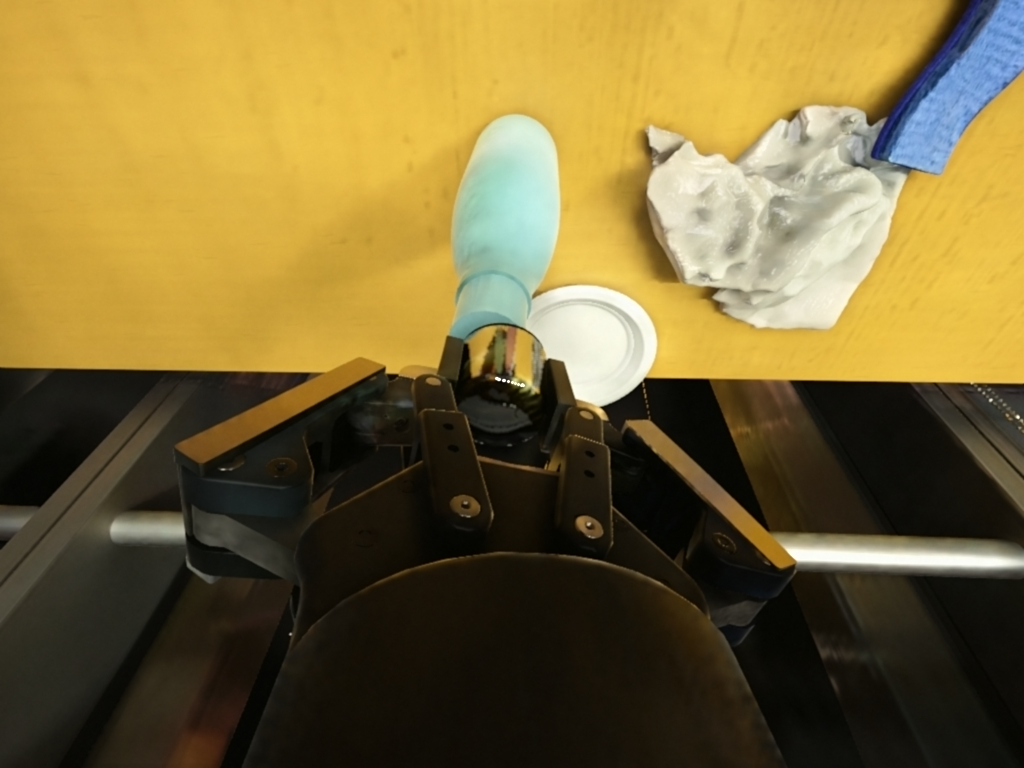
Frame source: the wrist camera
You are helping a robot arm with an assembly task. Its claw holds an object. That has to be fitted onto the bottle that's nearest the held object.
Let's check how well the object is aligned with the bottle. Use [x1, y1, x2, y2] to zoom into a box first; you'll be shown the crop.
[410, 250, 590, 430]
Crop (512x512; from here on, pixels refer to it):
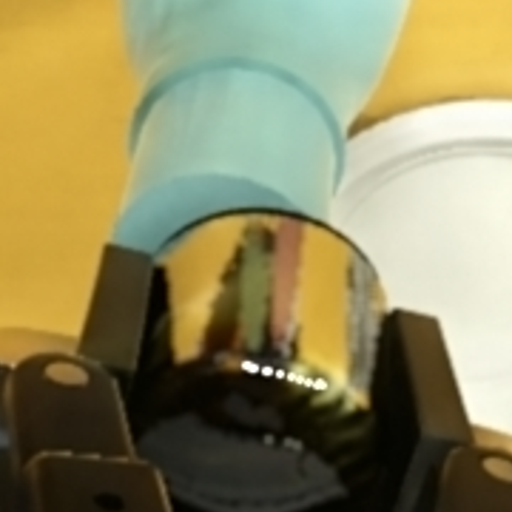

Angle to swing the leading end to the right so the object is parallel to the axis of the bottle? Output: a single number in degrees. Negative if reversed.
0

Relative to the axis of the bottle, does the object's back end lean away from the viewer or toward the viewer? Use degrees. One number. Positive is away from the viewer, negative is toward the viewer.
0

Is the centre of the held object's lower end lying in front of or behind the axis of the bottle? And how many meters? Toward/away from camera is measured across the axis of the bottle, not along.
Behind, 0.0041 m

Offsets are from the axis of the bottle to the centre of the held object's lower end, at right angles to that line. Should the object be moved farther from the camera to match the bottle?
No
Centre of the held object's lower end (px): (262, 307)
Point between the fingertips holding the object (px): (254, 340)
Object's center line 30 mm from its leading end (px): (247, 449)
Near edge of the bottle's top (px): (228, 175)
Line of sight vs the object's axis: 39°
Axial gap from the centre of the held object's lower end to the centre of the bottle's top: 0.0027 m
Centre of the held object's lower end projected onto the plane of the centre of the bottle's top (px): (264, 295)
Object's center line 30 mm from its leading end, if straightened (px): (247, 450)
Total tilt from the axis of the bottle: 0°
